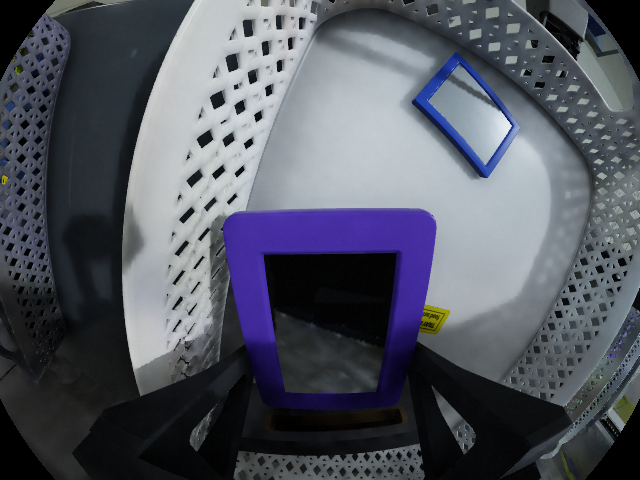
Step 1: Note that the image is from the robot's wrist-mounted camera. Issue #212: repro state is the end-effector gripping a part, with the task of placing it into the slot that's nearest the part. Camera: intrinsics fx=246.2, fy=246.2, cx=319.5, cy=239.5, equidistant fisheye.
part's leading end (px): (330, 405)
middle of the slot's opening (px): (336, 422)
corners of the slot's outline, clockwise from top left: (271, 414), (399, 407), (403, 422), (269, 430)
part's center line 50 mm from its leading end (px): (330, 341)
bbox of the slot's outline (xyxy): [269, 407, 403, 430]
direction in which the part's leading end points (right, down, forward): [0.03, 0.95, 0.32]
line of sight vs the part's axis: 33°
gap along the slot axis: 17.3 mm
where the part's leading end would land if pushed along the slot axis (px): (331, 420)
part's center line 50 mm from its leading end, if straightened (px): (328, 340)
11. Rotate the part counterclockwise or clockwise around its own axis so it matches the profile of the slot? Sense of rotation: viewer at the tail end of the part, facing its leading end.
counterclockwise
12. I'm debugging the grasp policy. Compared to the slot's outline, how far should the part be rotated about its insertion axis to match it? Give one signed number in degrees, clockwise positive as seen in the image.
-2°
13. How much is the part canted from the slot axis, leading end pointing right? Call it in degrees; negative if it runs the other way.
-1
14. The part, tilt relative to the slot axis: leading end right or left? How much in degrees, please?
left, 1°
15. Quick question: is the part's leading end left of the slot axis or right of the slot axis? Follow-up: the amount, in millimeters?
left, 3.1 mm
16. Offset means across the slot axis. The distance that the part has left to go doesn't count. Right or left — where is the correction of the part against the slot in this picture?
Right
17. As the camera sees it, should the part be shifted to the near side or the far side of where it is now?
the near side
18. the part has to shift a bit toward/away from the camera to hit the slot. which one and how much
toward, 1.8 mm
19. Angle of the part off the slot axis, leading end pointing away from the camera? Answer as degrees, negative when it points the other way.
1
